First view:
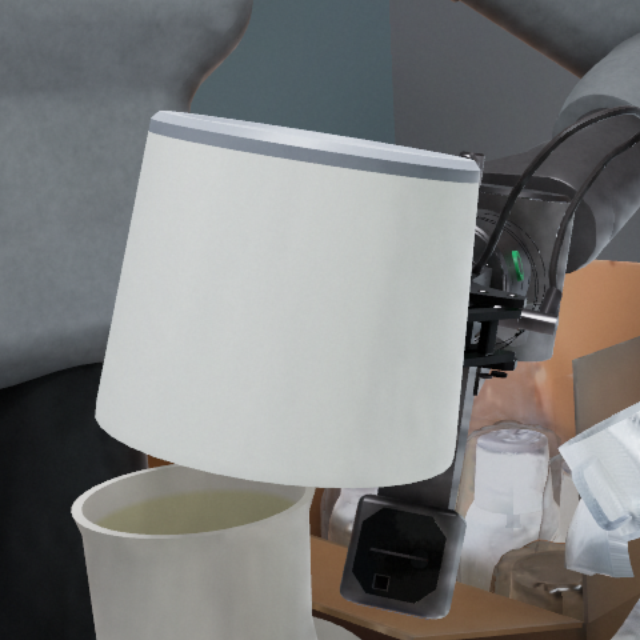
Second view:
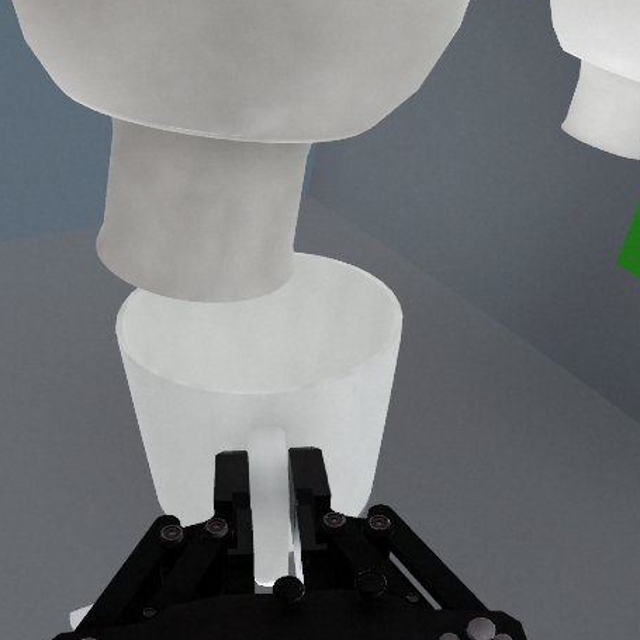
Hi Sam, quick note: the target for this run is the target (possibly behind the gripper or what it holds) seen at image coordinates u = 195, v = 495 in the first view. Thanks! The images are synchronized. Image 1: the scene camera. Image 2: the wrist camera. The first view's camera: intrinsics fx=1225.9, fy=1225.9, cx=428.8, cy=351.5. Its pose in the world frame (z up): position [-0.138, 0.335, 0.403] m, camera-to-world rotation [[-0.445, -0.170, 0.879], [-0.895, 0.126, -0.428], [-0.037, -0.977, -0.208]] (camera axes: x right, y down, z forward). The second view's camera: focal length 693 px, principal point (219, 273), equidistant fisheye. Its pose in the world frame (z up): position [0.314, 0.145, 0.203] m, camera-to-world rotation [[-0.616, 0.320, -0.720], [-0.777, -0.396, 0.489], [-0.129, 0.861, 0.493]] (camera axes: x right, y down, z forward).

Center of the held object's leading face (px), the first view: (278, 429)
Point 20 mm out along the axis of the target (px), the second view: (189, 302)
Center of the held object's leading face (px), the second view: (258, 309)
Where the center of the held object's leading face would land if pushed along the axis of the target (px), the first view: (282, 492)
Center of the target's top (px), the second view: (196, 248)

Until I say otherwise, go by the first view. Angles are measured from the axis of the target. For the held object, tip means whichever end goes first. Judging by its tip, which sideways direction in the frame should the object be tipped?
Right

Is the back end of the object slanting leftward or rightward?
It slants rightward.
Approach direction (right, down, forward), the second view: [0.13, -0.86, -0.49]
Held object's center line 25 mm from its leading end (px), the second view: (260, 374)
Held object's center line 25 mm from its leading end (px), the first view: (291, 334)
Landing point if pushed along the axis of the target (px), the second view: (267, 263)
